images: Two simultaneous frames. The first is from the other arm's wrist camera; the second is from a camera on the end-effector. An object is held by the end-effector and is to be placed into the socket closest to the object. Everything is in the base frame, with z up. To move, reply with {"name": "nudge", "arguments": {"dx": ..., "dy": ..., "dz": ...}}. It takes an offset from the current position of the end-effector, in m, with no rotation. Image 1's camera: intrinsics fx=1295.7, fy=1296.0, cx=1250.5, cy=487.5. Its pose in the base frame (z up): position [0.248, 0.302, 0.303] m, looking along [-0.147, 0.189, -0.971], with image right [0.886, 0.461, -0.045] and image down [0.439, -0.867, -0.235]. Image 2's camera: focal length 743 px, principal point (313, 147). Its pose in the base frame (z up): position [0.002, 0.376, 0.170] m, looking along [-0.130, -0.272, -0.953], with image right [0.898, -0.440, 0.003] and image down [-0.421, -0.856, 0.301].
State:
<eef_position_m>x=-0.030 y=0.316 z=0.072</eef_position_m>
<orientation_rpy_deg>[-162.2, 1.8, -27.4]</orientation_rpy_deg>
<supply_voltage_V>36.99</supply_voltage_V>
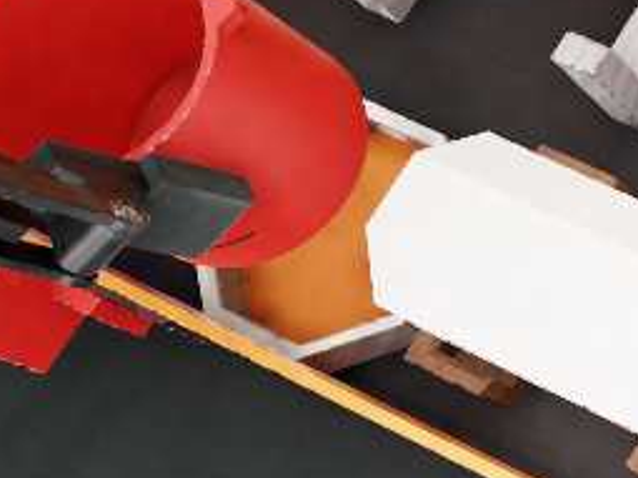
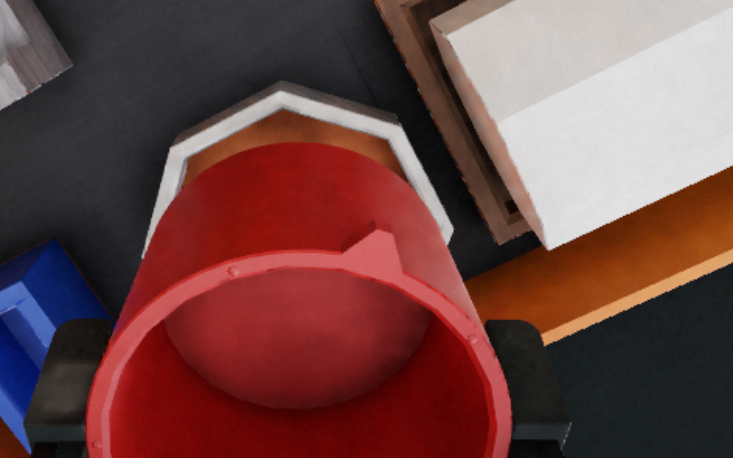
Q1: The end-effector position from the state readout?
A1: x=-0.030 y=0.316 z=0.072
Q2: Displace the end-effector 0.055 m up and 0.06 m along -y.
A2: {"name": "nudge", "arguments": {"dx": 0.000, "dy": -0.060, "dz": 0.055}}
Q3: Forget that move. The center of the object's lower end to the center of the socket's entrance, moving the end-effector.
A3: {"name": "nudge", "arguments": {"dx": -0.003, "dy": -0.005, "dz": -0.031}}
